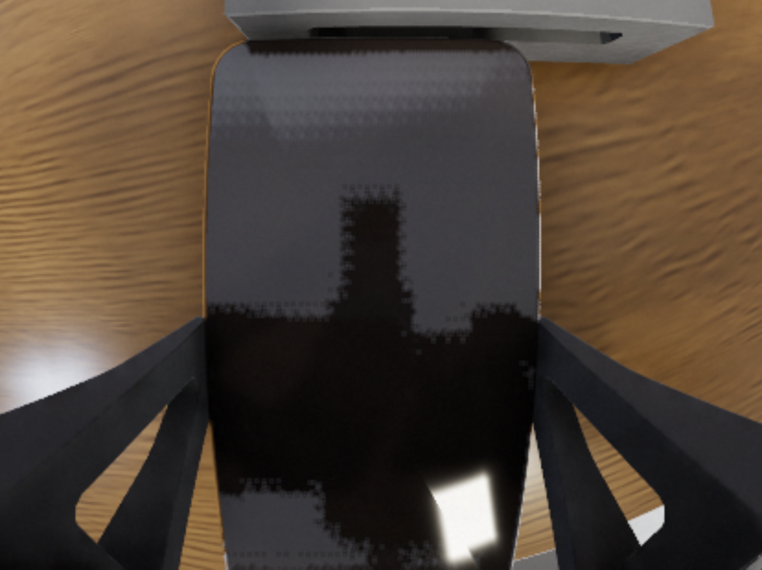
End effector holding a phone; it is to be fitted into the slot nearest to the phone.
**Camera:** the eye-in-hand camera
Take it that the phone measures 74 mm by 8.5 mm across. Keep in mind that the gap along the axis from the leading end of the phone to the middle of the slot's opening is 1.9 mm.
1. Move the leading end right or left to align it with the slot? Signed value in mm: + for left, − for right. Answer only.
-24

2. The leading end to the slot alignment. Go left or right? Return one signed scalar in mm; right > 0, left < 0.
24

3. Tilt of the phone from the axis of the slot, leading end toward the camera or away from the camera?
away

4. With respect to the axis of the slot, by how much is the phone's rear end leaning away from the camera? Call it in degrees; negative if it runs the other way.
-5.6
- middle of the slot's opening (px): [473, 33]
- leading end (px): [371, 41]
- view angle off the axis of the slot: 73.8 degrees
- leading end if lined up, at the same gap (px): [473, 41]
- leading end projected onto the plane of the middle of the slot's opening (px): [371, 33]
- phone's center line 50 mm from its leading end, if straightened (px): [373, 259]
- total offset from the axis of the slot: 24 mm
